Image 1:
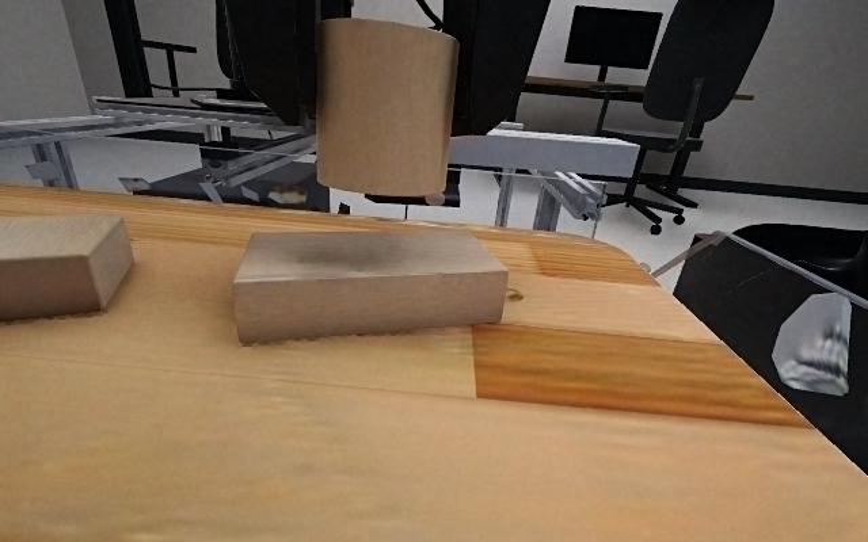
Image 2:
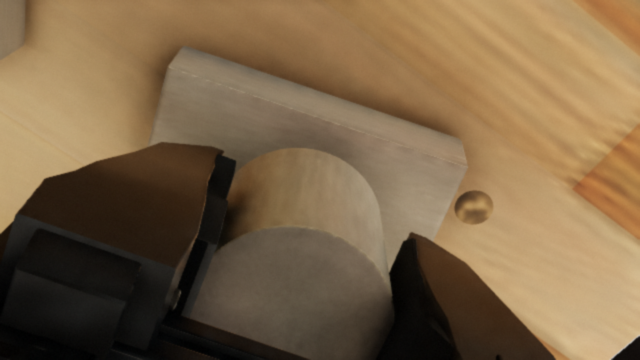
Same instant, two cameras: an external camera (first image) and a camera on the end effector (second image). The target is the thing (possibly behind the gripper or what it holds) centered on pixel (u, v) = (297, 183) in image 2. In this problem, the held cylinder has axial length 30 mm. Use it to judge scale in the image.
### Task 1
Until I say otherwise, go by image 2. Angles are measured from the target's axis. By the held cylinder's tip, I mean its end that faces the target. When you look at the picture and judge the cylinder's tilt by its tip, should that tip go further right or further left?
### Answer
The tip should go further right.
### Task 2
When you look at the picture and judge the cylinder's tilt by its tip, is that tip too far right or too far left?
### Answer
The tip is too far left.
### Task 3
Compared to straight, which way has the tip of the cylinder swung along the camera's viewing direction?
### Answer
Away from the camera
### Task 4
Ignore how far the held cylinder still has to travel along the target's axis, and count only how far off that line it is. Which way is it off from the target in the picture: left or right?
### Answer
Right
